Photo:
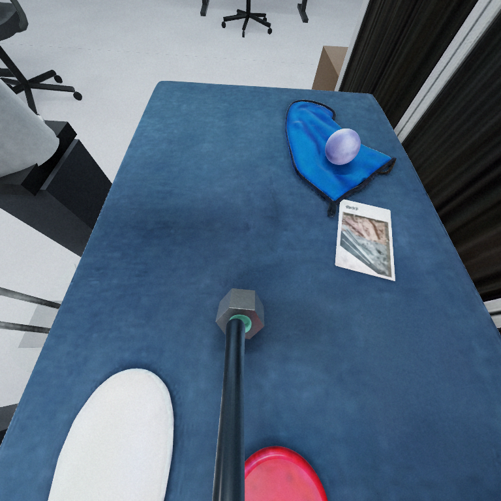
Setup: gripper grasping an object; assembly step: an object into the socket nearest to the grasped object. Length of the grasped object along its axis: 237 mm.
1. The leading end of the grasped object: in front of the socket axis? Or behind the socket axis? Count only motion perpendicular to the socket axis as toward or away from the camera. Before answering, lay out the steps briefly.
Leading end at (235, 325), socket at (240, 324)
Gap along the axis ≈ 6.5 mm
Pushed straight in, it lands at (236, 320)
Its miss has a component of 3.6 px toward the viewer
Scale that way ≈ 0.65 px/mm
Offset = 3.6 / 0.65 = 5.5 mm
So: in front

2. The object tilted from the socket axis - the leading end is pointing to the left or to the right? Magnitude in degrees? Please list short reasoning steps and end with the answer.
Leading end at (235, 325)
50 mm back along its center line: (233, 374)
If it were straight, that would be at (230, 375)
The difference has a component of 3.2 px to the right
At about 1.23 px/mm, that's 3.2 / 1.23 = 2.6 mm
Its tail end leans asin(2.6 / 50) = 3° that way, so its leading end points to the left
So: left, 3°

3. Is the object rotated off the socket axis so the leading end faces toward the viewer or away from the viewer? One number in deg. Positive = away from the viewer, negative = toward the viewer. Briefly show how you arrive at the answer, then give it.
If it were straight, the object would be seen about 50° from end-on
It's seen about 48° from end-on
Its tail end leans 50 - 48 = 2° toward the viewer, so its leading end points away from the viewer
So: 2

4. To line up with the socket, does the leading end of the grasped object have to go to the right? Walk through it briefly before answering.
Leading end at (235, 325), socket at (240, 324)
Gap along the axis ≈ 6.5 mm
Pushed straight in, it lands at (236, 320)
Its miss has a component of 4.2 px to the left
Scale that way ≈ 0.94 px/mm
Offset = 4.2 / 0.94 = 4.5 mm
So: yes
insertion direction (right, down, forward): [0.02, -0.49, 0.87]
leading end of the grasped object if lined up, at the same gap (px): (239, 329)
